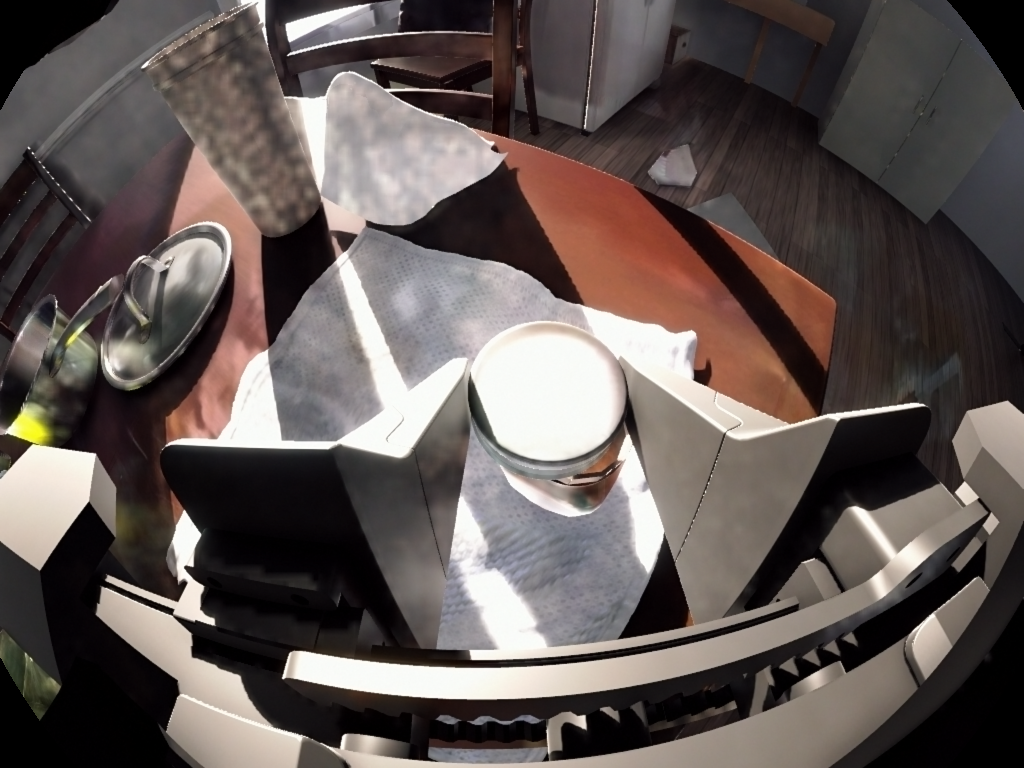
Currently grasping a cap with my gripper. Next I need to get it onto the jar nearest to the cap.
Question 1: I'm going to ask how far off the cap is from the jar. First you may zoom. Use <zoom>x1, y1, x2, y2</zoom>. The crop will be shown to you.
<zoom>390, 270, 710, 590</zoom>
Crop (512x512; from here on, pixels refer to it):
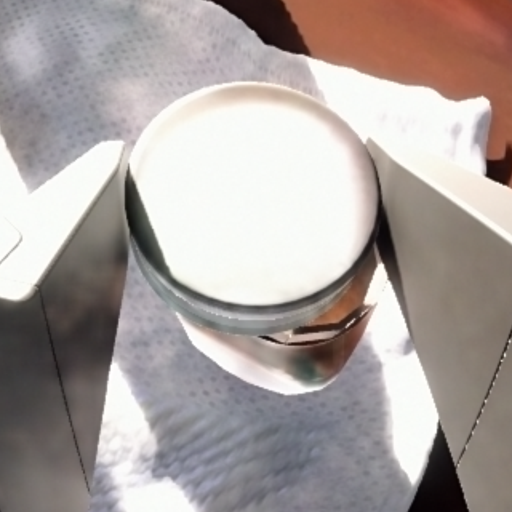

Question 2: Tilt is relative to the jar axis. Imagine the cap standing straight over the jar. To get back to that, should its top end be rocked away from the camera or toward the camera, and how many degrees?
Toward the camera, 4.9 degrees.

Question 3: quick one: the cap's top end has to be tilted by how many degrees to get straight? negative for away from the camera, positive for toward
+4.9°

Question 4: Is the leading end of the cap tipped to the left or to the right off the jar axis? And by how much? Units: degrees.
0.2° left
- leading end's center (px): (249, 219)
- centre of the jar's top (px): (303, 240)
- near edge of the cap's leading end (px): (212, 331)
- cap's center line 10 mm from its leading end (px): (254, 193)
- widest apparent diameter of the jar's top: 188 px
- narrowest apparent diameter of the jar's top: 176 px
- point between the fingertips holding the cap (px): (236, 166)
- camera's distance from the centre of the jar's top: 12.1 cm
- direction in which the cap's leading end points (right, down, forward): [-0.01, 0.47, 0.88]
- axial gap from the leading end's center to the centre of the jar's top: 8.3 mm
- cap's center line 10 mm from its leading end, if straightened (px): (252, 198)
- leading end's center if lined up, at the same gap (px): (309, 226)
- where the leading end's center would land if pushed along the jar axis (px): (246, 234)
